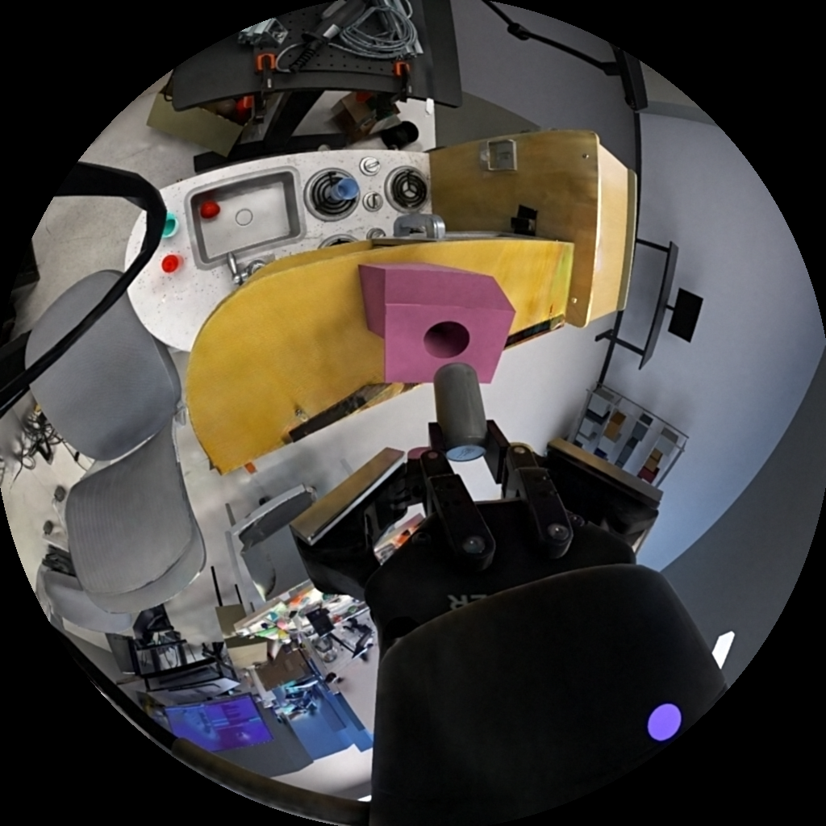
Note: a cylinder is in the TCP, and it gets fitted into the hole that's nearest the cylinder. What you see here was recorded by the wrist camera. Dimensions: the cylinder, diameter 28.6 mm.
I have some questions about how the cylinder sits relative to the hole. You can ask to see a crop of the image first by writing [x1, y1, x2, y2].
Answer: [310, 220, 540, 450]
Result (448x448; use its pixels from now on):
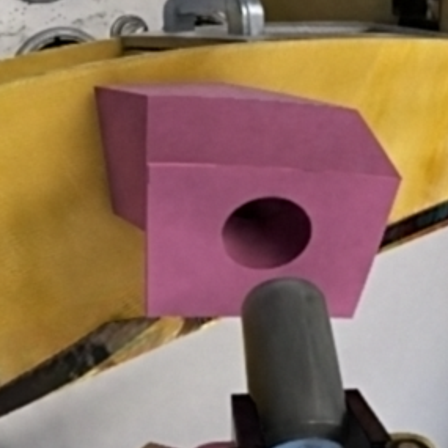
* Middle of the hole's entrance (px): (266, 234)
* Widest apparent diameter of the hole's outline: 92 px
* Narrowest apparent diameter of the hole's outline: 71 px
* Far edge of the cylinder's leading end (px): (288, 327)
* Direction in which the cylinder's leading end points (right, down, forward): [-0.03, -0.85, 0.52]
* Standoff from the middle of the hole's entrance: 2.72 cm
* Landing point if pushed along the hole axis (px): (270, 251)
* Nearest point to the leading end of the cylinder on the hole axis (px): (279, 286)
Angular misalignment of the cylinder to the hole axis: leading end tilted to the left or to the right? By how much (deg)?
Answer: 4 deg right
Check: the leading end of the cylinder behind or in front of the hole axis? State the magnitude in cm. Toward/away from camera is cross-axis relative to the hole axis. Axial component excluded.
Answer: 0.80 cm behind
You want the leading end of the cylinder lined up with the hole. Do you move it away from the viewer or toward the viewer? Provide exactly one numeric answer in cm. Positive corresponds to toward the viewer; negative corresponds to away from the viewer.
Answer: 0.80
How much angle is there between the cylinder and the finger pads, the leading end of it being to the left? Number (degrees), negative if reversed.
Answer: 0
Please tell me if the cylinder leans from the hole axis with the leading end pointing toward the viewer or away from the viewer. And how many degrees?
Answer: 6 deg toward
